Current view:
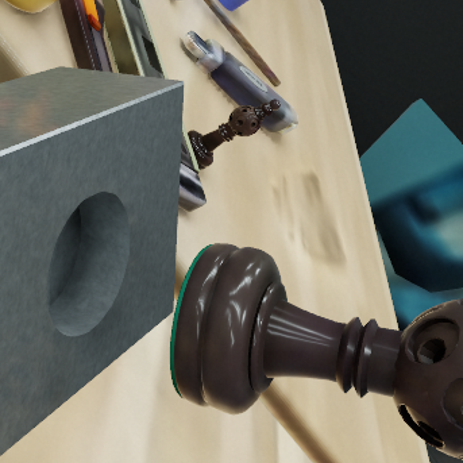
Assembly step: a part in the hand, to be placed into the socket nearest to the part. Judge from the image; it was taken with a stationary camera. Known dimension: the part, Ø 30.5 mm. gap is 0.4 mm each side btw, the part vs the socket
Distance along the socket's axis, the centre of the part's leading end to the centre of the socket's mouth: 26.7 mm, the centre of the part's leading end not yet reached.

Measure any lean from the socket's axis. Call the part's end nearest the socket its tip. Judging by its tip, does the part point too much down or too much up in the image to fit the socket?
down
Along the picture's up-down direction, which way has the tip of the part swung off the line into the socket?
Downward
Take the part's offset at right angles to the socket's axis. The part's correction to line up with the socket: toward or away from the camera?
Away
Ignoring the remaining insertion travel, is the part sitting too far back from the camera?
No.
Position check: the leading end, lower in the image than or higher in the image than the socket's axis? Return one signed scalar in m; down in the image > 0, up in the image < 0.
0.0043
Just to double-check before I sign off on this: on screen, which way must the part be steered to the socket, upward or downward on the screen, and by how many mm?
Upward, 4.3 mm
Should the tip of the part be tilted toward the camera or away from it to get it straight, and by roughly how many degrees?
Away from the camera, 3°
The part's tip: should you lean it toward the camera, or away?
away
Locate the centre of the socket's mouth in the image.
[91, 264]
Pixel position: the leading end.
[199, 320]
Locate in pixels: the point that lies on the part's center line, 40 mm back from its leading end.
[438, 371]
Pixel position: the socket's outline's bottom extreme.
[69, 336]
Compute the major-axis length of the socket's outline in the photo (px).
149 px
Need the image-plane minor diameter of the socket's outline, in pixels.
75 px
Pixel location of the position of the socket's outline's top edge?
[113, 193]
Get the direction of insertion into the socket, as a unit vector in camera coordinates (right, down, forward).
[-0.79, -0.21, 0.58]
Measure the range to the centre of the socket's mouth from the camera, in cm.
16.1 cm
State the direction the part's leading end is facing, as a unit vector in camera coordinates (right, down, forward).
[-0.84, -0.13, 0.53]
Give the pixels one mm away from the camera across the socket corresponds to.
2.4
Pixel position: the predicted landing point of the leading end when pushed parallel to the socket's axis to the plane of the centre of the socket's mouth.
[82, 283]
